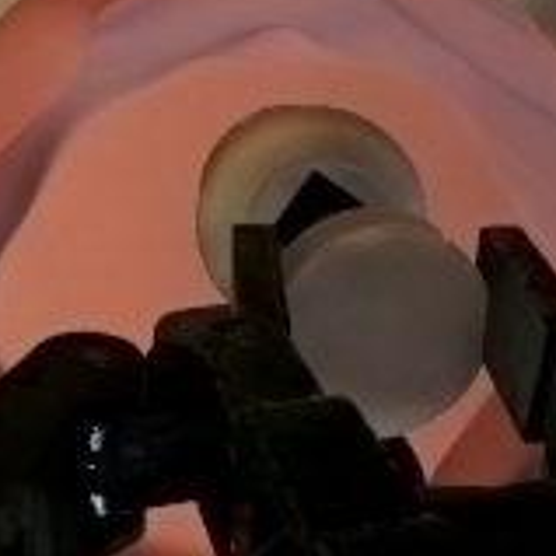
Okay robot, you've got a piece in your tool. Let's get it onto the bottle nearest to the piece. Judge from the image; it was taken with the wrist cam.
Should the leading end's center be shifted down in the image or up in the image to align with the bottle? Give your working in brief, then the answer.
Leading end at [366, 312], bottle at [325, 237]
Gap along the axis ≈ 34.1 mm
Pushed straight on, it lands at [341, 278]
Its miss has a component of 40.8 px down in the image
Scale that way ≈ 4.67 px/mm
Offset = 40.8 / 4.67 = 8.7 mm
=> Up

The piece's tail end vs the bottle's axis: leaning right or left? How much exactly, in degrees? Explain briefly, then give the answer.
Leading end at [366, 312]
10 mm back along its center line: [380, 333]
If it were straight, that would be at [376, 324]
The difference has a component of 4.9 px right
At about 5.85 px/mm, that's 4.9 / 5.85 = 0.8 mm
Its tail end leans asin(0.8 / 10) = 5° that way, so its leading end points left
=> Right, 5°

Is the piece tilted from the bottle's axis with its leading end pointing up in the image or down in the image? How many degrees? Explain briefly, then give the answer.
Leading end at [366, 312]
10 mm back along its center line: [380, 333]
If it were straight, that would be at [376, 324]
The difference has a component of 9.2 px down in the image
At about 5.77 px/mm, that's 9.2 / 5.77 = 1.6 mm
Its tail end leans asin(1.6 / 10) = 9° that way, so its leading end points up in the image
=> Up, 9°
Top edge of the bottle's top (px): [326, 164]
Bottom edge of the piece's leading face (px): [359, 409]
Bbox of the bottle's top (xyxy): [253, 165, 396, 307]
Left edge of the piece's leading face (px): [258, 317]
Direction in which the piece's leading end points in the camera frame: [-0.06, -0.17, 0.98]
